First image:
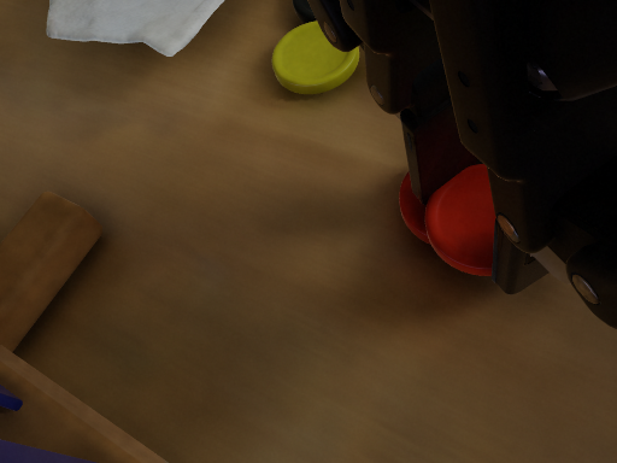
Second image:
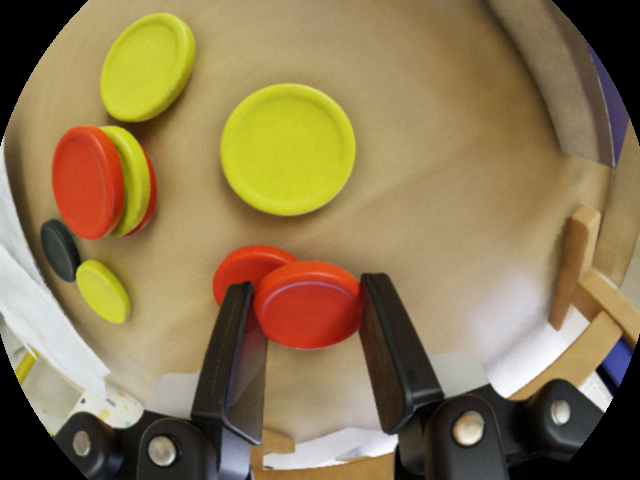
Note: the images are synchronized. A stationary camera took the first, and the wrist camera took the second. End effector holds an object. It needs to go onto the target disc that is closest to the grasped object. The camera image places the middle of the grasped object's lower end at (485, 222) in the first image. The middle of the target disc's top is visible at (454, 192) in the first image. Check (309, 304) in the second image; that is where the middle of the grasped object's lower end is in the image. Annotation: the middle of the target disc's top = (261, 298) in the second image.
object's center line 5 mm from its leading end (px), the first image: (485, 214)
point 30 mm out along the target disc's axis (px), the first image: (453, 127)
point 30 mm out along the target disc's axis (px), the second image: (245, 388)
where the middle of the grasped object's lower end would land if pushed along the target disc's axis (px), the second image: (308, 297)
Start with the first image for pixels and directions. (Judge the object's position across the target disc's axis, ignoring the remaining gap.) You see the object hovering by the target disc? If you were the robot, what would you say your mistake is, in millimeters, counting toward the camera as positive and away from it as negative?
+11 mm
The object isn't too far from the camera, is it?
No, it isn't.
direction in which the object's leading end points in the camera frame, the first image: [0.26, 0.45, 0.86]
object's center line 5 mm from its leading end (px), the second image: (309, 317)
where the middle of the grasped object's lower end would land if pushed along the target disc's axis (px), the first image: (485, 228)
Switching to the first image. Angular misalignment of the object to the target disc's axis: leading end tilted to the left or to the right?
right
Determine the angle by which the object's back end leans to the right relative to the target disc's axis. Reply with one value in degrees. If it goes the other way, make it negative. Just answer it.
-2.4
